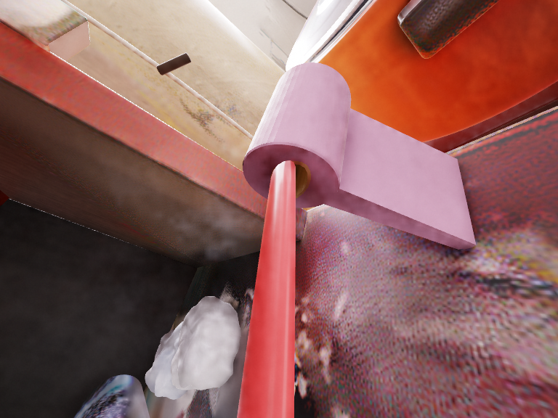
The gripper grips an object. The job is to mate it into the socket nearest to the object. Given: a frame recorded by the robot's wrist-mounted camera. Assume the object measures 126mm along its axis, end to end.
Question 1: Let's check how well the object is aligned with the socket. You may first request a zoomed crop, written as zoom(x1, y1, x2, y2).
zoom(100, 90, 400, 390)
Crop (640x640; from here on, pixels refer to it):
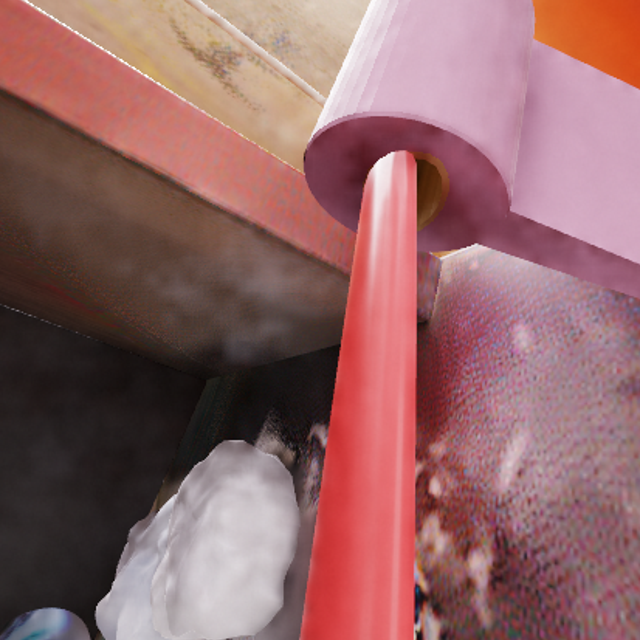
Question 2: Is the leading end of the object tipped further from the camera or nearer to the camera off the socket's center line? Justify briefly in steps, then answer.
If it were straight, the object would be seen about 53° from end-on
It's seen about 42° from end-on
Its tail end leans 53 - 42 = 11° nearer to the camera, so its leading end points further from the camera
Answer: Further
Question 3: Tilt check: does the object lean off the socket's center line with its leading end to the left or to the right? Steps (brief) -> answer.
Leading end at x=388, y=184
30 mm back along its center line: x=375, y=383
If it were straight, that would be at x=325, y=391
The difference has a component of 44.8 px to the right
At about 9.39 px/mm, that's 44.8 / 9.39 = 4.8 mm
Its tail end leans asin(4.8 / 30) = 9° that way, so its leading end points to the left
Answer: Left
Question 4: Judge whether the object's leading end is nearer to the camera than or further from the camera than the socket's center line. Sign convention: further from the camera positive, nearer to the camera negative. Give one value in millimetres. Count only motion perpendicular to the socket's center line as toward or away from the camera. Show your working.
Leading end at x=388, y=184, socket at x=402, y=196
Gap along the axis ≈ 4.0 mm
Pushed straight in, it lands at x=395, y=163
Its miss has a component of 29.0 px nearer to the camera
Scale that way ≈ 4.07 px/mm
Offset = 29.0 / 4.07 = 7.1 mm
Answer: -7.1
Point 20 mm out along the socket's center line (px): x=371, y=307
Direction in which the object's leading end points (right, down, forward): [0.06, -0.77, 0.63]
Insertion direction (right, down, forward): [0.24, -0.84, 0.48]
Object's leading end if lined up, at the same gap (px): x=396, y=216
